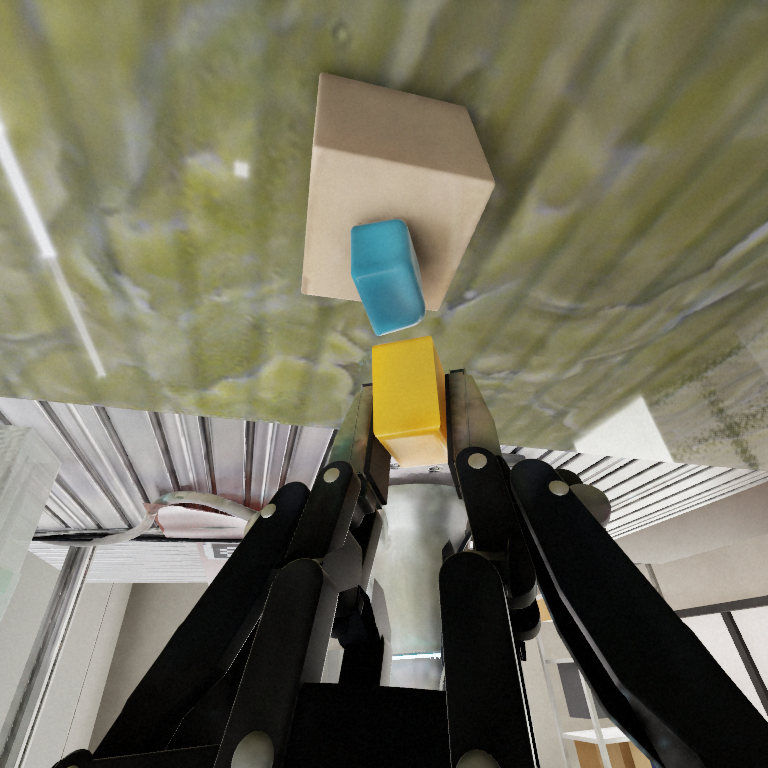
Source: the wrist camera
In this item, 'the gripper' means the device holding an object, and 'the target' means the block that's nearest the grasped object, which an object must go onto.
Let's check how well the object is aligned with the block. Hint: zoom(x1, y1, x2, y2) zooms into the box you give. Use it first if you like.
zoom(240, 170, 550, 480)
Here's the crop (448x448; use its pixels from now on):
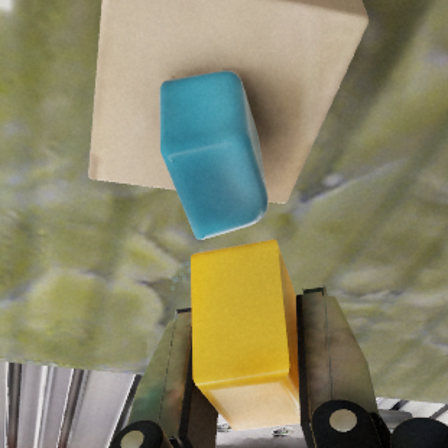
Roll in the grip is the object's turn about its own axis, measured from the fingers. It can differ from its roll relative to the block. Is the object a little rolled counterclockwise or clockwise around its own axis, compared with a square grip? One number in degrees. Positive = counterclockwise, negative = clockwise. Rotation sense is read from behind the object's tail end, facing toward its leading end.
0
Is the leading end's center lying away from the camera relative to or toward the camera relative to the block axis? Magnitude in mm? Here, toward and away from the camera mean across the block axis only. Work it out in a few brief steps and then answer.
Leading end at (248, 280), block at (220, 195)
Gap along the axis ≈ 16.3 mm
Pushed straight on, it lands at (242, 229)
Its miss has a component of 35.4 px away from the camera
Scale that way ≈ 2.88 px/mm
Offset = 35.4 / 2.88 = 12.3 mm
Final answer: away, 12.3 mm
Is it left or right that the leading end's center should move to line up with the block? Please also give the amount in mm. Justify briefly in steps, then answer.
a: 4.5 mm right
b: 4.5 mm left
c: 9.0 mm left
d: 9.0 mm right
Leading end at (248, 280), block at (220, 195)
Gap along the axis ≈ 16.3 mm
Pushed straight on, it lands at (242, 229)
Its miss has a component of 18.6 px right
Scale that way ≈ 4.11 px/mm
Offset = 18.6 / 4.11 = 4.5 mm
Final answer: b
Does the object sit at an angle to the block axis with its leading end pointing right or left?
right
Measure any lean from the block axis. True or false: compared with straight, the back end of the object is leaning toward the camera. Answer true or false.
false
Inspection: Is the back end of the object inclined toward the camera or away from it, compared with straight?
The back end is inclined 7° away from the camera.
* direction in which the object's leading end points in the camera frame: [-0.03, -0.89, 0.46]
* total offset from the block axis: 13.1 mm
